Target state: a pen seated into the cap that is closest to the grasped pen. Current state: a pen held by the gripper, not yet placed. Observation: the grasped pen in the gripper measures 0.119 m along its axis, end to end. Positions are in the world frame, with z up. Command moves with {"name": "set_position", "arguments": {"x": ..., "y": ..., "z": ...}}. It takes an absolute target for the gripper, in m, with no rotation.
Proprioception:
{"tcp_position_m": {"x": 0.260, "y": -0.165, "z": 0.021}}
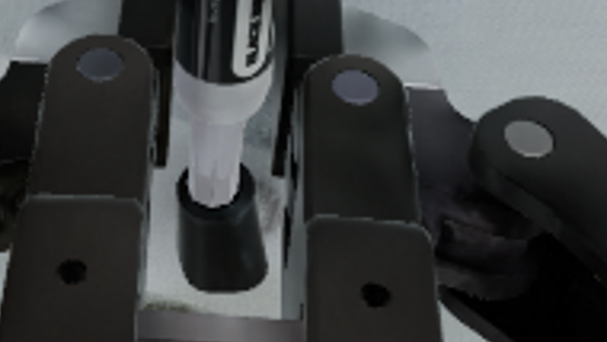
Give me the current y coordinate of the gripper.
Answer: -0.165 m
